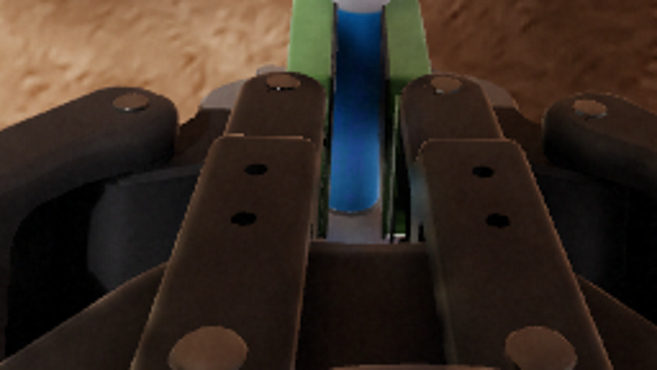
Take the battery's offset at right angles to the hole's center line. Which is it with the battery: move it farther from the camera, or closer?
Move it farther from the camera, 3.1 mm.
